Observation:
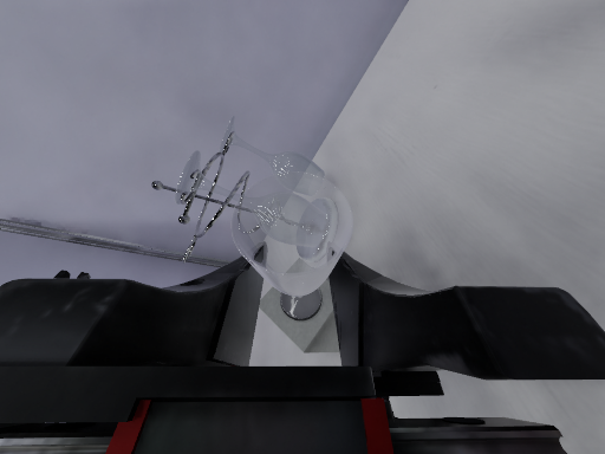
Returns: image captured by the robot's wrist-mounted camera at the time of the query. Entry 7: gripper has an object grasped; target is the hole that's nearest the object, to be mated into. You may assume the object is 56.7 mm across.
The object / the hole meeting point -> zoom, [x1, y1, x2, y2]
[240, 200, 390, 350]
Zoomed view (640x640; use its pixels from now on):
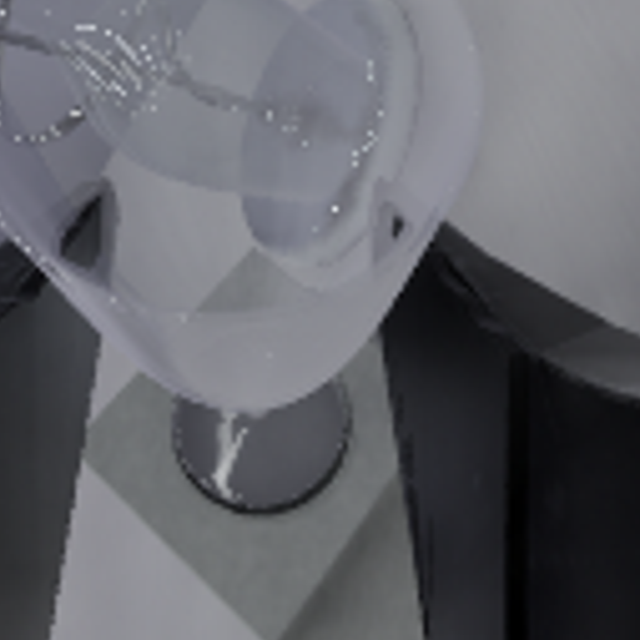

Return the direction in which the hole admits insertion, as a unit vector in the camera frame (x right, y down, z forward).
[0.00, 0.55, 0.83]

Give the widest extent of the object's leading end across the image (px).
183

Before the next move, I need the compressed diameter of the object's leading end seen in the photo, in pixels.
173

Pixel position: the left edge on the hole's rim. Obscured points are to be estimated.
(170, 416)

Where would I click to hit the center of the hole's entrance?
(260, 416)

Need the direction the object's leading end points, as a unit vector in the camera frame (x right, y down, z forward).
[0.01, 0.50, 0.87]

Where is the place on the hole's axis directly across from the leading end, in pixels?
(260, 414)

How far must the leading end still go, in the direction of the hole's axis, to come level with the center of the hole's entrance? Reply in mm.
Can't tell exactly from nearly end-on: roughly 0 to 27 mm. A side view would settle it.

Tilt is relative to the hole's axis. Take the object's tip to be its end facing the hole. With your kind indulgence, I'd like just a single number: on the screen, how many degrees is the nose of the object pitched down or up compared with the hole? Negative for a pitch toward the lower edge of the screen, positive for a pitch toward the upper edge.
+4°

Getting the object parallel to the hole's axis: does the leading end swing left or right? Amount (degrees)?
1° left

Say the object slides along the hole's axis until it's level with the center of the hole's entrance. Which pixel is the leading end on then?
(258, 413)

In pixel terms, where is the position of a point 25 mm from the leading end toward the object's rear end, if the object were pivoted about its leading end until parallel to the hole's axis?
(257, 390)

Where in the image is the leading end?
(258, 410)
